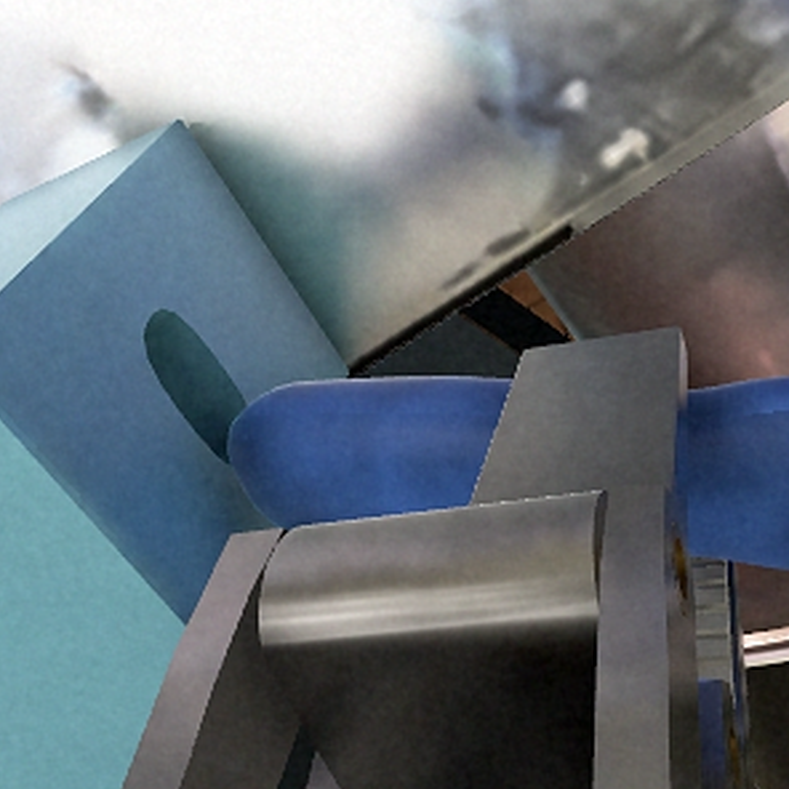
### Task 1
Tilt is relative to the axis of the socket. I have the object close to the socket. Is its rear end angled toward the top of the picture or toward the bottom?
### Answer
Bottom

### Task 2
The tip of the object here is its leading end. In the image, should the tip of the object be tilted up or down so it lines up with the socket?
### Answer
down

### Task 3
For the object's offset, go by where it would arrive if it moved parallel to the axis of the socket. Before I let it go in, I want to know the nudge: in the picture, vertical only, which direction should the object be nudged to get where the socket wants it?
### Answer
Up

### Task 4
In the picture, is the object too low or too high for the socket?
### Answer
It's too low in the picture.

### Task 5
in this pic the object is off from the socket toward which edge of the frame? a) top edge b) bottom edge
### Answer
b

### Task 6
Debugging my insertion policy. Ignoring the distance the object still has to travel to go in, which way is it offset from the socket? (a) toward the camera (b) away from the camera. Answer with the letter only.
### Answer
a

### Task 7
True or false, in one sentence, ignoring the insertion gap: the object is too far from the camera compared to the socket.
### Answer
False, it is not too far from the camera.

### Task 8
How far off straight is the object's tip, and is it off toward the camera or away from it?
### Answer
20°, away from the camera

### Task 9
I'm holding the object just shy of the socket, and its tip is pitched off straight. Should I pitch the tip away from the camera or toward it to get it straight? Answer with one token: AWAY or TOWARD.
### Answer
TOWARD

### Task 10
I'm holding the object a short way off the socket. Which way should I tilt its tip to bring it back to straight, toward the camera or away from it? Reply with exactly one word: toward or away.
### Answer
toward
